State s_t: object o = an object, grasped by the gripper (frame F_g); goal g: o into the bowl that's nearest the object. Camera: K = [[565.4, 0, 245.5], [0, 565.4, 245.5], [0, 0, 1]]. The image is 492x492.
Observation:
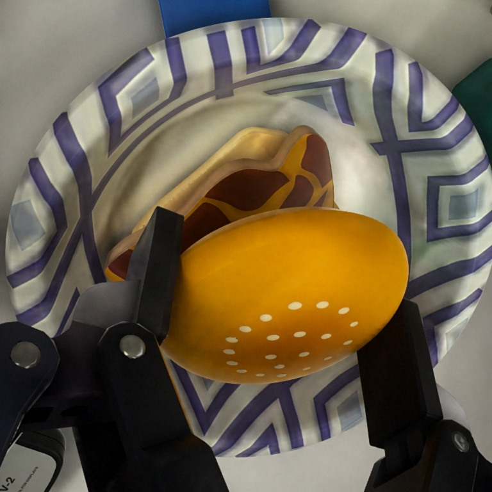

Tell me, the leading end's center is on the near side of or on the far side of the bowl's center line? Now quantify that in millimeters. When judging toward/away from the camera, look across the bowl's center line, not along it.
8 mm to the near side
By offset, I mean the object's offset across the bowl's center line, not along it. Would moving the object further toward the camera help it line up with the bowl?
No
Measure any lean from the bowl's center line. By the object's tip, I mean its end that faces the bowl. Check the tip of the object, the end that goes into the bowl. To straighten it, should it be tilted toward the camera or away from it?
Away from it
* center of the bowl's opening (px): [266, 283]
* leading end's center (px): [274, 284]
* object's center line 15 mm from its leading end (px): [287, 330]
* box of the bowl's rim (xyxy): [42, 61, 471, 442]
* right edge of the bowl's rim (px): [471, 209]
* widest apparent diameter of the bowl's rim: 436 px
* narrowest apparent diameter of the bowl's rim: 374 px
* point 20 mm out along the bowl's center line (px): [279, 321]
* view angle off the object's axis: 56 deg
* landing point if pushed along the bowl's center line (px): [266, 260]
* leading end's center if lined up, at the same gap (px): [275, 308]
